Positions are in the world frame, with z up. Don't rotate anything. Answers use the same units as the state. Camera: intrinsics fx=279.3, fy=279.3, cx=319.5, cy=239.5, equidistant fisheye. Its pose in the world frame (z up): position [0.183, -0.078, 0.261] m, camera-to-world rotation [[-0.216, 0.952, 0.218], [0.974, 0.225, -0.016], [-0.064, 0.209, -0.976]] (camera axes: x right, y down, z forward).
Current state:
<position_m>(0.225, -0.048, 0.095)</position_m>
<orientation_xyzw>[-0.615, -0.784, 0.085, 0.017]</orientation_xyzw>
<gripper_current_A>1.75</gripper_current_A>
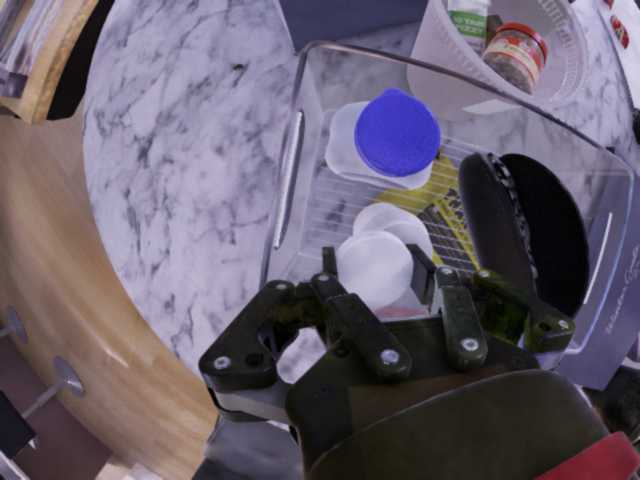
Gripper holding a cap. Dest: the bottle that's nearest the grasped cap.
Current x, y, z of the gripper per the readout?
(0.225, -0.048, 0.095)

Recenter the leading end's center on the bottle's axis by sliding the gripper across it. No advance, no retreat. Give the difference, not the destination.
(-0.009, 0.018, 0.000)

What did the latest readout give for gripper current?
1.75 A

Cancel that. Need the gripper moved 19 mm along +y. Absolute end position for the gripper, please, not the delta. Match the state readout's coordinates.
(0.225, -0.029, 0.095)
